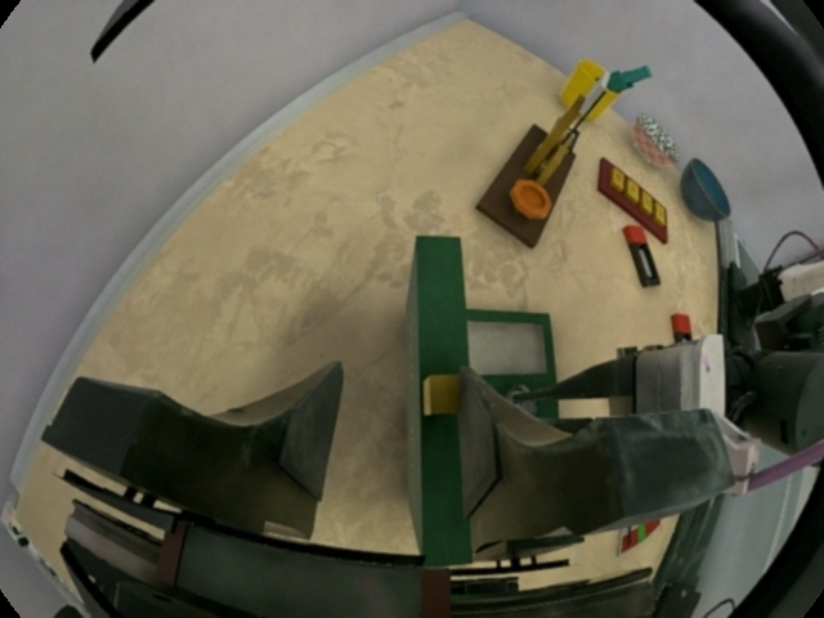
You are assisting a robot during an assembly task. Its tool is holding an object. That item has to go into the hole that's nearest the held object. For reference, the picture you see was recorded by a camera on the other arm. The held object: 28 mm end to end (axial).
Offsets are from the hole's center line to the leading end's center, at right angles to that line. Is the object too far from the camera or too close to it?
Too close to the camera, by 8.6 mm.
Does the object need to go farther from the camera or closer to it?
Farther from the camera, by 8.6 mm.
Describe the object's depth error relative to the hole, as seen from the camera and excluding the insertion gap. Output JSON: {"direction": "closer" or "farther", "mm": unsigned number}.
{"direction": "closer", "mm": 8.6}
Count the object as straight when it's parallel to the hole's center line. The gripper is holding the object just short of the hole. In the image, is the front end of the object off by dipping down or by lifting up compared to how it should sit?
up
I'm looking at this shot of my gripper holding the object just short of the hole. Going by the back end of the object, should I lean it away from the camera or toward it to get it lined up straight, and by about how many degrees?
Away from the camera, 17°
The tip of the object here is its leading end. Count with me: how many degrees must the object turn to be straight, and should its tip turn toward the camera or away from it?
17 degrees, toward the camera.
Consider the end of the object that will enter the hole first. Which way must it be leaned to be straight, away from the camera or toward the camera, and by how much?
Toward the camera, 17°
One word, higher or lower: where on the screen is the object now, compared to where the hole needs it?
lower
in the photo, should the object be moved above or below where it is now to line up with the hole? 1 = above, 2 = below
1
